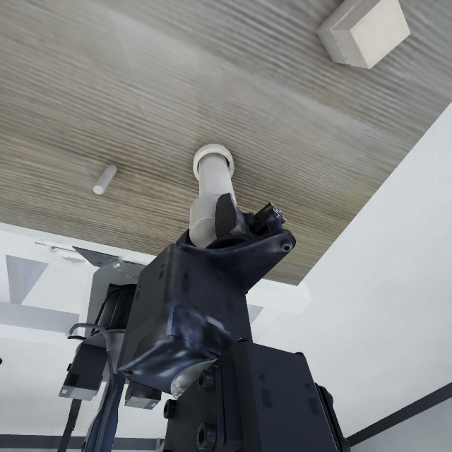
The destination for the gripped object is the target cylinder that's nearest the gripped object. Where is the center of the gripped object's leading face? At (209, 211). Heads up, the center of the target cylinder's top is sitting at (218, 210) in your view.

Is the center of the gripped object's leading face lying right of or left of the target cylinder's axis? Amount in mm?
Left, 6.8 mm

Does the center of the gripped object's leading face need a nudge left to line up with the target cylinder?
No

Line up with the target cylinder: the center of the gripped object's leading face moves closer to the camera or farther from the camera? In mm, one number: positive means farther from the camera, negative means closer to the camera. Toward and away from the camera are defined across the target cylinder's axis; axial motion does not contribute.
0.8
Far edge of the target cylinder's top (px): (219, 225)
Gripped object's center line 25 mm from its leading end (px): (211, 231)
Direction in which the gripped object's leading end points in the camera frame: [-0.10, -0.58, 0.81]
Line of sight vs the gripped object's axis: 33°
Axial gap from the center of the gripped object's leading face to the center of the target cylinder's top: 1.7 mm
